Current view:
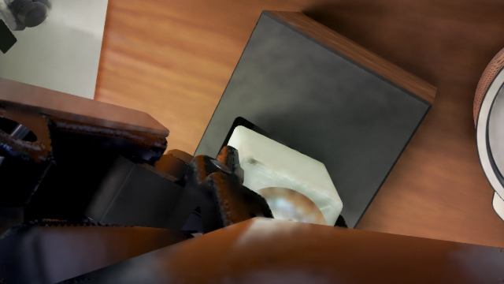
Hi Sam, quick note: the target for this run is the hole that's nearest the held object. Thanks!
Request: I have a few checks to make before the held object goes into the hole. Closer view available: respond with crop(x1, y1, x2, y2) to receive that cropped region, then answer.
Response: crop(170, 14, 440, 284)
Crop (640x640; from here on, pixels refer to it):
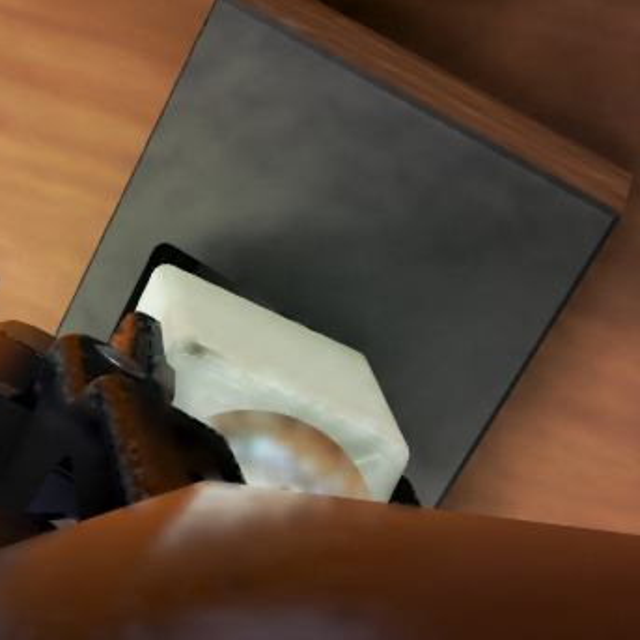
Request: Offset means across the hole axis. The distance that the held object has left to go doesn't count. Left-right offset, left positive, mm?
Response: -4 mm
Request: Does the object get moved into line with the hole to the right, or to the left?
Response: left
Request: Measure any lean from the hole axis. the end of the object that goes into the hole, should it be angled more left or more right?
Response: right
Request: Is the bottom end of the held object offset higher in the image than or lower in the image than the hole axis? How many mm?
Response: Higher, 1 mm
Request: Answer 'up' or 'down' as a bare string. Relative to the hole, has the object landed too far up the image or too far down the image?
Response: up
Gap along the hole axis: 10 mm
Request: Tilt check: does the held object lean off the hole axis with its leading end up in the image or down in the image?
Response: Down
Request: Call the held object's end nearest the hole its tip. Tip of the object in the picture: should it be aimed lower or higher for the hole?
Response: higher
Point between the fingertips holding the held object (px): (225, 462)
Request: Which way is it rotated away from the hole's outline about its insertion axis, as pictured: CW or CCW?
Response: CCW
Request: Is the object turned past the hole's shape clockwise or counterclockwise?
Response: counterclockwise
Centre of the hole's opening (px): (208, 398)
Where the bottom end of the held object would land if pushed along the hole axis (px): (235, 397)
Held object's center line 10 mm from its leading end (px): (219, 427)
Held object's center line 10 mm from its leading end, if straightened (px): (194, 433)
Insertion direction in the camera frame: [0.33, -0.20, 0.92]
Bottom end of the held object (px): (215, 414)
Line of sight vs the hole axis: 24°
